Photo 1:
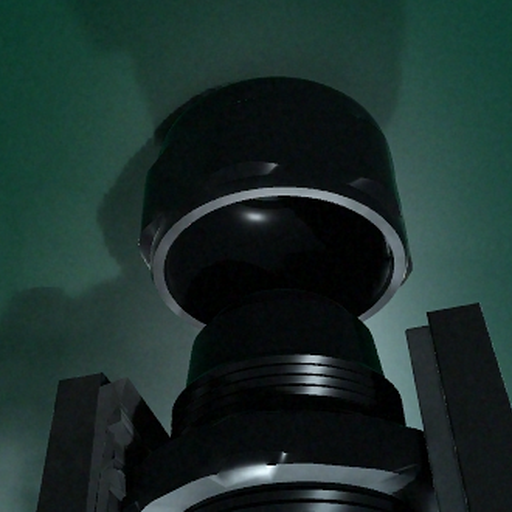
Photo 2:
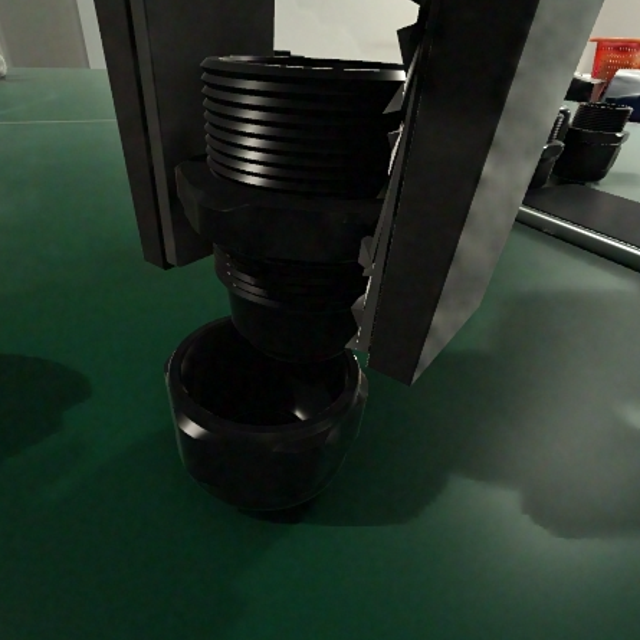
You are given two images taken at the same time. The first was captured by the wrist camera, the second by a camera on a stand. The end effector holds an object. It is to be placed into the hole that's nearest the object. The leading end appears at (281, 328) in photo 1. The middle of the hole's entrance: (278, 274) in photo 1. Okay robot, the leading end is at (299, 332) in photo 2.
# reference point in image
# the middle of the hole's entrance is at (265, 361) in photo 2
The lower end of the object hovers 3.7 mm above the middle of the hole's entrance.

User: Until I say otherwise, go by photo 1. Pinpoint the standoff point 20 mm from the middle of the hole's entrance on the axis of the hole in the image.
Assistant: (284, 394)
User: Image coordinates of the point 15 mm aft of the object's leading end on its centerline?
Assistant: (286, 416)
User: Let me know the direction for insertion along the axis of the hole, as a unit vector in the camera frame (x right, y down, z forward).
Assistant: [0.00, -0.75, 0.66]
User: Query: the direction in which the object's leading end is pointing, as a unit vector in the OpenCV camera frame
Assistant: [-0.01, -0.75, 0.66]
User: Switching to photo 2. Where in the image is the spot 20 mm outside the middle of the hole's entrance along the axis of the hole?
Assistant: (267, 270)
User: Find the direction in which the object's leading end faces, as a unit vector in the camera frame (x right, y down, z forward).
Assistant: [-0.04, 0.80, 0.60]
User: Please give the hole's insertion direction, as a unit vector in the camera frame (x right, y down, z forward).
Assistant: [-0.04, 0.79, 0.61]
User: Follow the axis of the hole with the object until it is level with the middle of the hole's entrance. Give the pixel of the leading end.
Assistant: (298, 347)
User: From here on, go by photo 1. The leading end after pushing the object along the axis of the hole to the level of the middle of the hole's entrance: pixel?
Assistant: (280, 308)
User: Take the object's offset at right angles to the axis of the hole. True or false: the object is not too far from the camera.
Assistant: False
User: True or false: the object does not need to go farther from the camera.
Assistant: True
